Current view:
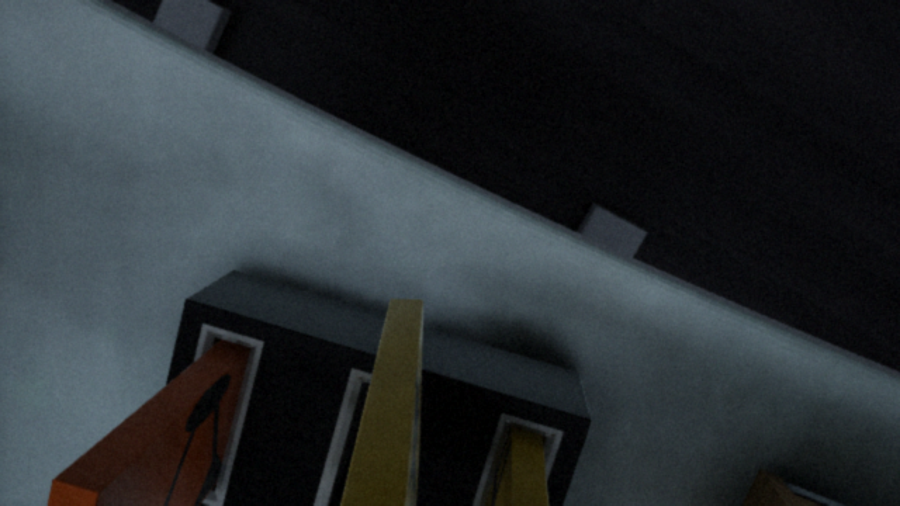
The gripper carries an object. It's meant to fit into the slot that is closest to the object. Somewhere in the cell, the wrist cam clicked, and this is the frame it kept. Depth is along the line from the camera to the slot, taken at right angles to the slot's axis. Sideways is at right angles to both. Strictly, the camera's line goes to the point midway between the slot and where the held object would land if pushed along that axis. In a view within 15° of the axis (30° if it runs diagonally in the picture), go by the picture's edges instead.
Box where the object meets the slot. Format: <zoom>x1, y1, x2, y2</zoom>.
<zoom>200, 26, 680, 506</zoom>
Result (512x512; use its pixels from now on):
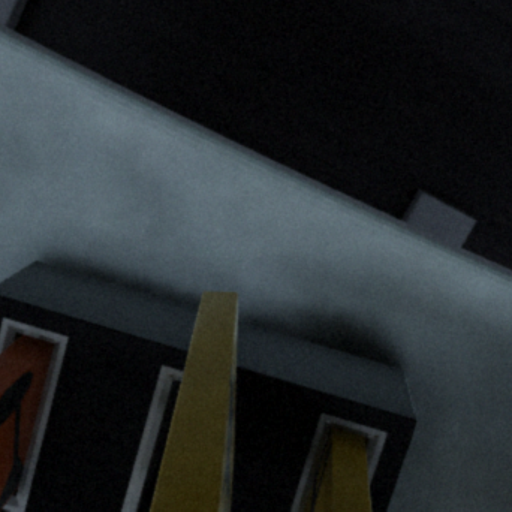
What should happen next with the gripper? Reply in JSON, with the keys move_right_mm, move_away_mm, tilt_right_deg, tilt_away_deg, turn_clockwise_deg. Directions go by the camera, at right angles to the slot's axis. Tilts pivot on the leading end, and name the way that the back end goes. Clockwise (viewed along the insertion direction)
{"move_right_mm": -2.4, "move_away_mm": 23.7, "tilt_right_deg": -5, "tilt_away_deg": 1, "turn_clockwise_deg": 14}
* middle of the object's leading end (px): x=218, y=372
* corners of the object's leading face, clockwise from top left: x=202, y=290, x=238, y=291, x=234, y=451, x=200, y=451
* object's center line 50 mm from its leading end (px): x=203, y=492
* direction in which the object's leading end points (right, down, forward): [-0.01, -0.20, 0.98]
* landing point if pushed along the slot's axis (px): x=220, y=369
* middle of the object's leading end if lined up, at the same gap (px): x=167, y=469
